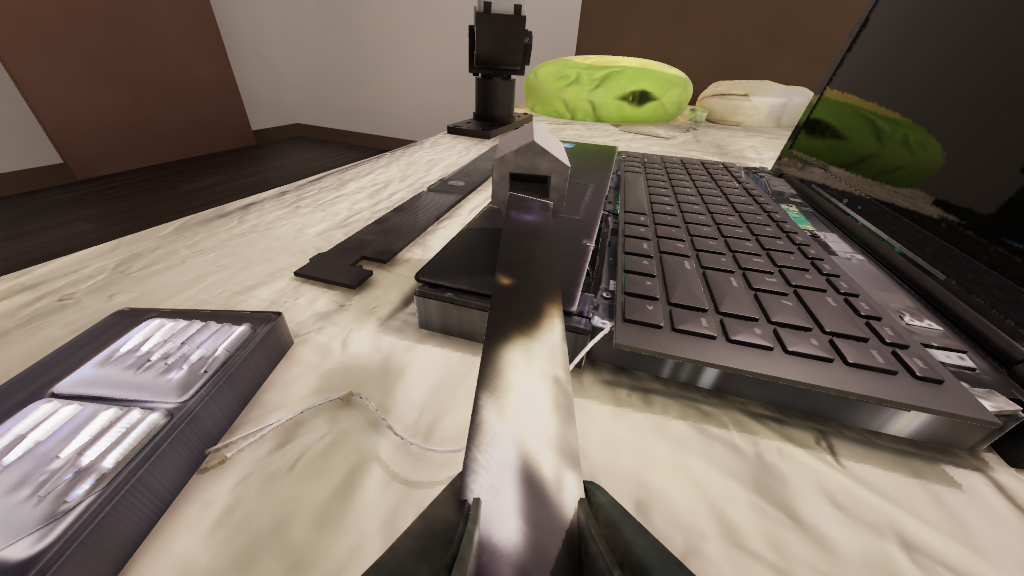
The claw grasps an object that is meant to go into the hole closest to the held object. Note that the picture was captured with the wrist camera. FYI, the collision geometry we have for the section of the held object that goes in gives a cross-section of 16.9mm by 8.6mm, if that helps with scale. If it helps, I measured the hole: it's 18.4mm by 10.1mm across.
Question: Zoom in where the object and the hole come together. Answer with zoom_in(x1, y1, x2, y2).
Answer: zoom_in(430, 140, 620, 330)
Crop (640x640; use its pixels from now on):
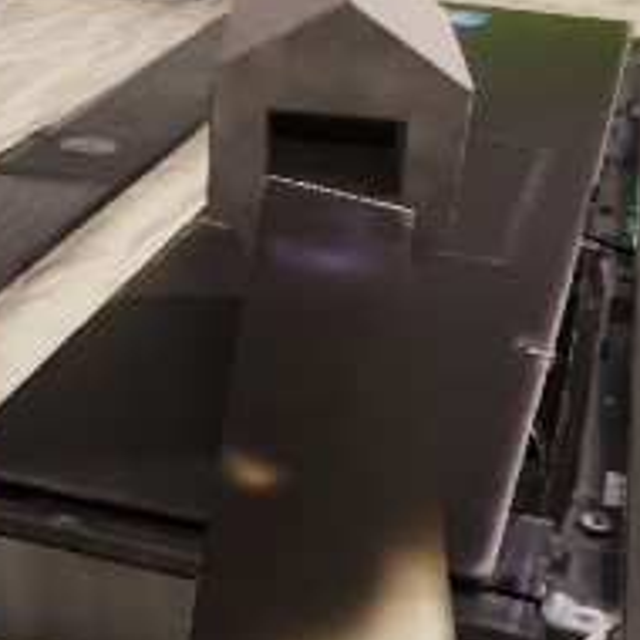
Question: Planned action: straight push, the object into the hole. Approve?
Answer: No. Turn the object 8° anticlockwise, as seen from its back end. Then guide it straight in.
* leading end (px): (333, 227)
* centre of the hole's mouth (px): (335, 154)
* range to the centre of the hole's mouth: 16.1 cm
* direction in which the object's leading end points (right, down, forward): [0.05, -0.57, 0.82]
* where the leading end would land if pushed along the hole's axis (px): (334, 152)
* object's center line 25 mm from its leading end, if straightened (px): (333, 326)
